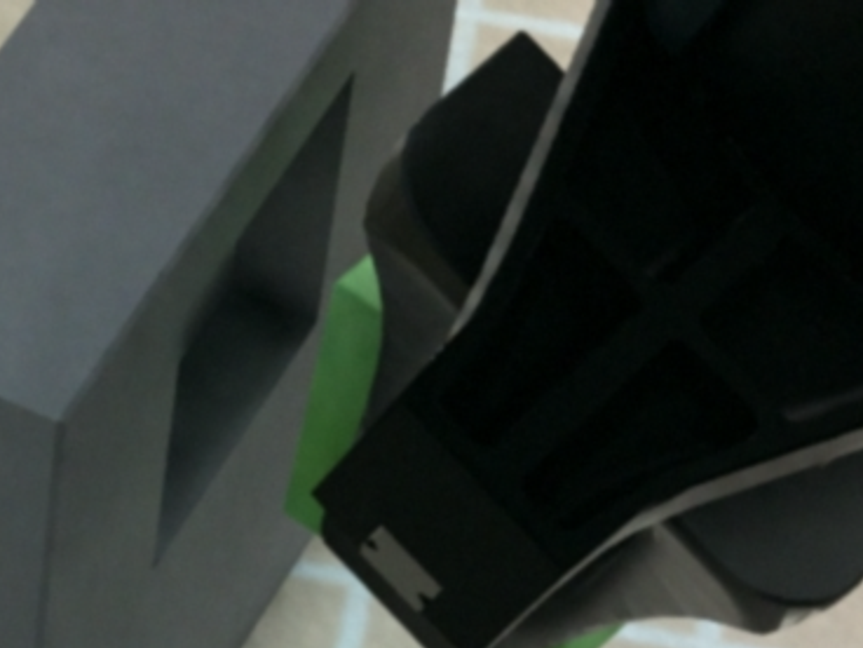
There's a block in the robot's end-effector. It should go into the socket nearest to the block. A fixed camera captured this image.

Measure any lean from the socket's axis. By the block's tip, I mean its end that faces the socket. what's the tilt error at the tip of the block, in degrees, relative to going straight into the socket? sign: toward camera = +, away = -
-7°

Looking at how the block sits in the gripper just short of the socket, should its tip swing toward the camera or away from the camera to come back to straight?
Its tip should swing 7° toward the camera.

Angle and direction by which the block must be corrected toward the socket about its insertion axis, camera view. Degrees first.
2° counterclockwise

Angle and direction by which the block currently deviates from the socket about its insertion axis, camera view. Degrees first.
2° clockwise

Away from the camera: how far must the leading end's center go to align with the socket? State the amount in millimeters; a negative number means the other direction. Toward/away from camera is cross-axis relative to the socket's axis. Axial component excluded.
5.6

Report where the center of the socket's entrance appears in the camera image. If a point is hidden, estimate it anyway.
(253, 321)

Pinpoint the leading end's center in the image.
(407, 310)

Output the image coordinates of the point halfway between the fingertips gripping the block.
(513, 479)

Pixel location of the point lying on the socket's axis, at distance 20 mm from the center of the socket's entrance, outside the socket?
(431, 395)

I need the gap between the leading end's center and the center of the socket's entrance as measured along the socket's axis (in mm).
15.6 mm

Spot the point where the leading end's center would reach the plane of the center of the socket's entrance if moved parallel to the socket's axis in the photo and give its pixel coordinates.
(267, 252)

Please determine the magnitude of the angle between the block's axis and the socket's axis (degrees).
12°
